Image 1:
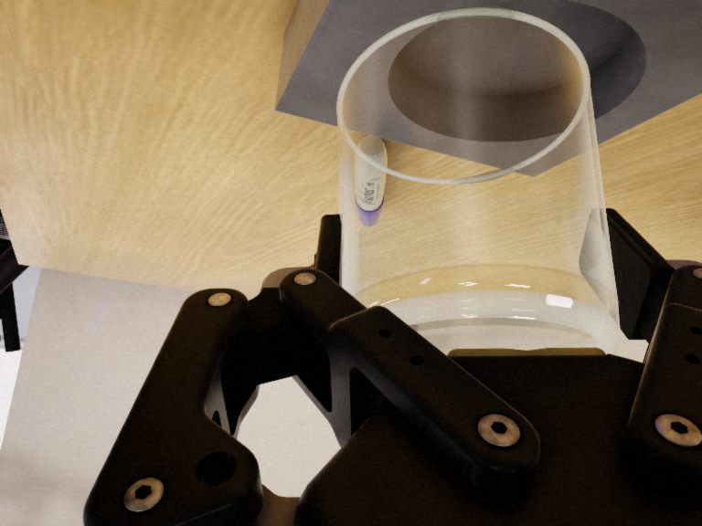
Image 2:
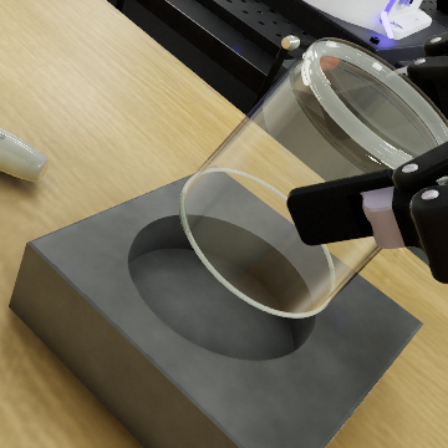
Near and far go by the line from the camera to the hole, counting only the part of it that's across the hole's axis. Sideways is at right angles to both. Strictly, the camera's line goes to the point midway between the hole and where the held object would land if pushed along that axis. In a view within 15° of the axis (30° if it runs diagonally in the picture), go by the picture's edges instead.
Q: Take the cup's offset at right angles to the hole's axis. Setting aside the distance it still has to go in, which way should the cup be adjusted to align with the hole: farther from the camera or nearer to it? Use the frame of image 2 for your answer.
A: Nearer
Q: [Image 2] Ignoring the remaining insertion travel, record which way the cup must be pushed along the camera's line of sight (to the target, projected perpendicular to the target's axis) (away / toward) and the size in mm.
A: Toward, 19.0 mm
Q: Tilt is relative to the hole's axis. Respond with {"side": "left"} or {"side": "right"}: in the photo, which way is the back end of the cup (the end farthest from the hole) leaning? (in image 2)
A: {"side": "right"}
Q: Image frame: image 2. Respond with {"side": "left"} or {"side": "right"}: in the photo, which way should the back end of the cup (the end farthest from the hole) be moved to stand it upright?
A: {"side": "left"}
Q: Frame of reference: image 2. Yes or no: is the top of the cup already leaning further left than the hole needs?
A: no
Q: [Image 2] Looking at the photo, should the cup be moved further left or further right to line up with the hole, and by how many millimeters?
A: Further left, 5.1 mm
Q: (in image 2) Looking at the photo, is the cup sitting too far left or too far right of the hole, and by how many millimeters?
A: Too far right, 5.1 mm
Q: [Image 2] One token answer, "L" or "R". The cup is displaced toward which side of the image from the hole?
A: R
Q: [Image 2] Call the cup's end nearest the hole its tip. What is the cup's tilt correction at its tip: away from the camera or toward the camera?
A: The tip needs 1.9° toward the camera.
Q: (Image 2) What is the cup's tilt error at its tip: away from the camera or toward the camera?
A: The tip is off by 1.9° away from the camera.
